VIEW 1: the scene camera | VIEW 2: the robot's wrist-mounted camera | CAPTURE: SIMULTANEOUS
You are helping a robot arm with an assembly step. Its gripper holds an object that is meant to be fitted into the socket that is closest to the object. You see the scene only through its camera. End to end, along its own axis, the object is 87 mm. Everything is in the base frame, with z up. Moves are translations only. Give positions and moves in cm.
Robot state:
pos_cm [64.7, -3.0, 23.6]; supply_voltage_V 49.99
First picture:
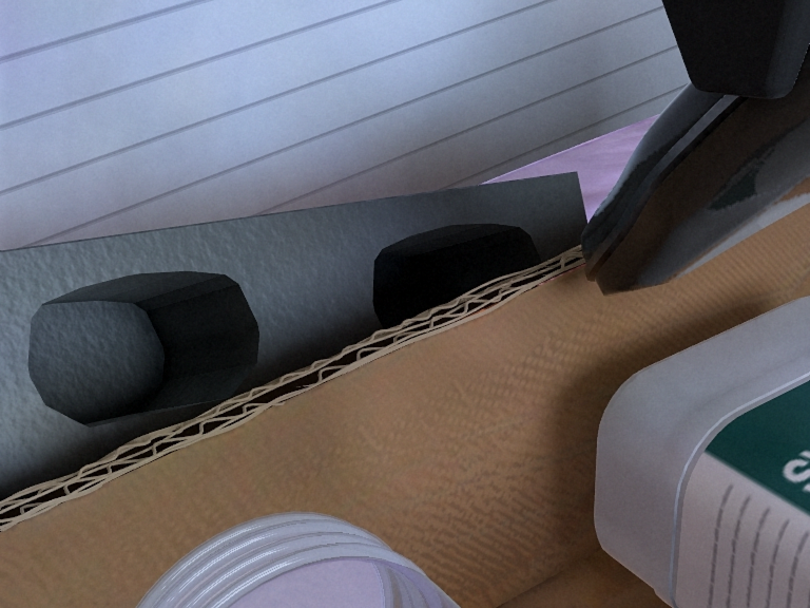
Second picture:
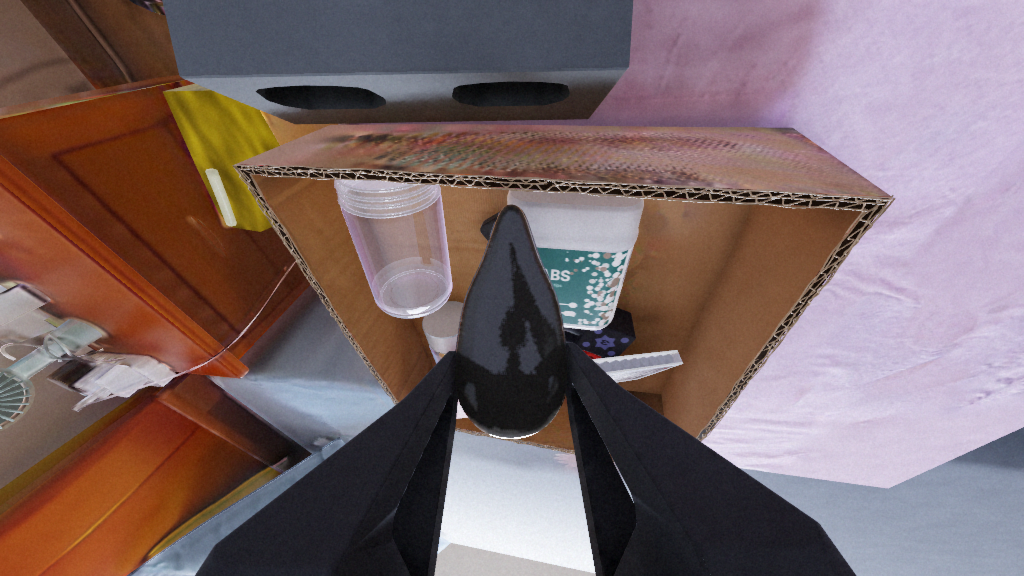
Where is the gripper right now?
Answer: [64.7, -3.0, 23.6]
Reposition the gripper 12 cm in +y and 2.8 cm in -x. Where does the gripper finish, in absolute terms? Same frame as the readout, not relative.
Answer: [61.9, 9.0, 23.6]
